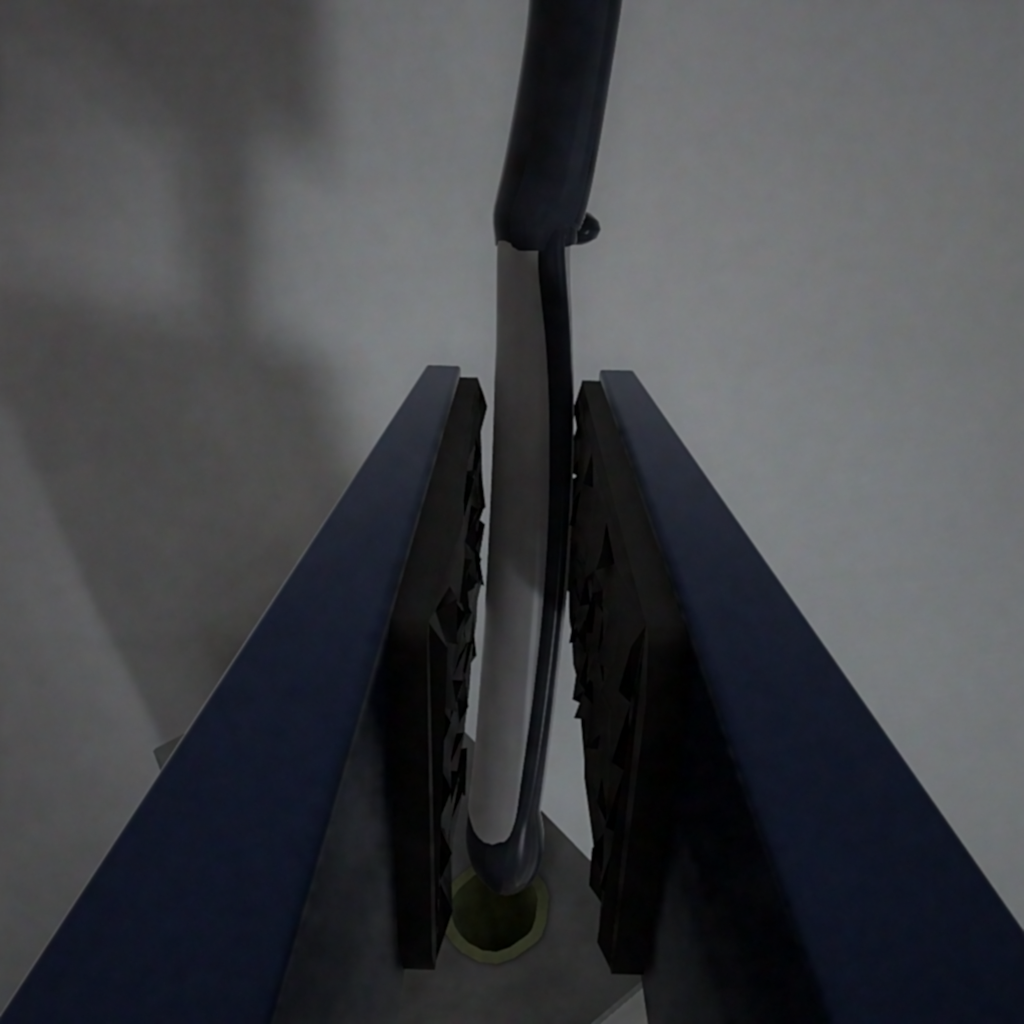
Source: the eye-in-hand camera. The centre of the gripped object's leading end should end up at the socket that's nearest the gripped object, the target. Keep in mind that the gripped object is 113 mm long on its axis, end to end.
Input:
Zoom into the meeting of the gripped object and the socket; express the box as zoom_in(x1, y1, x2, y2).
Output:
zoom_in(270, 644, 650, 1024)
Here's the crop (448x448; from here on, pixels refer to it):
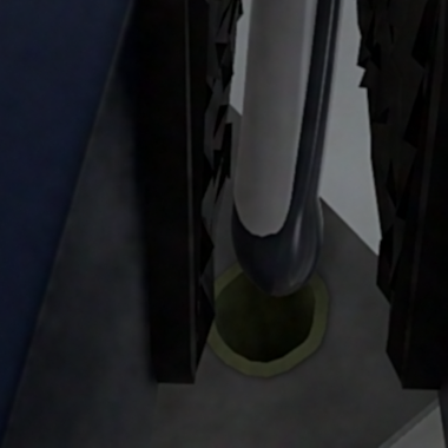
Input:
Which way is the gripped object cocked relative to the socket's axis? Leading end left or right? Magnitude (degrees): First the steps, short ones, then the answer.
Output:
Leading end at (274, 268)
30 mm back along its center line: (286, 51)
If it were straight, that would be at (222, 65)
The difference has a component of 65.9 px right
At about 10.06 px/mm, that's 65.9 / 10.06 = 6.6 mm
Its tail end leans asin(6.6 / 30) = 13° that way, so its leading end points left
Answer: left, 13°
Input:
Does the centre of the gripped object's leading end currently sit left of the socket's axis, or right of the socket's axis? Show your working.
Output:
Leading end at (274, 268), socket at (264, 311)
Gap along the axis ≈ 7.2 mm
Pushed straight in, it lands at (284, 309)
Its miss has a component of 20.3 px right
Scale that way ≈ 8.64 px/mm
Offset = 20.3 / 8.64 = 2.3 mm
Answer: right
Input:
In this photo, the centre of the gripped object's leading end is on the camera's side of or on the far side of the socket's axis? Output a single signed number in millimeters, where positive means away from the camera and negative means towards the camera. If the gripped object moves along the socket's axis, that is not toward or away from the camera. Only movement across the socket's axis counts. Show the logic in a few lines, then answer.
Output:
Leading end at (274, 268), socket at (264, 311)
Gap along the axis ≈ 7.2 mm
Pushed straight in, it lands at (284, 309)
Its miss has a component of 4.3 px towards the camera
Scale that way ≈ 7.5 px/mm
Offset = 4.3 / 7.5 = 0.6 mm
Answer: -0.6
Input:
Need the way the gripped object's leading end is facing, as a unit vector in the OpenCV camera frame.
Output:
[-0.05, 0.91, 0.41]
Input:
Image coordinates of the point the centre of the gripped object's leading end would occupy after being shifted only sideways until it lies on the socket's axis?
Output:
(253, 270)
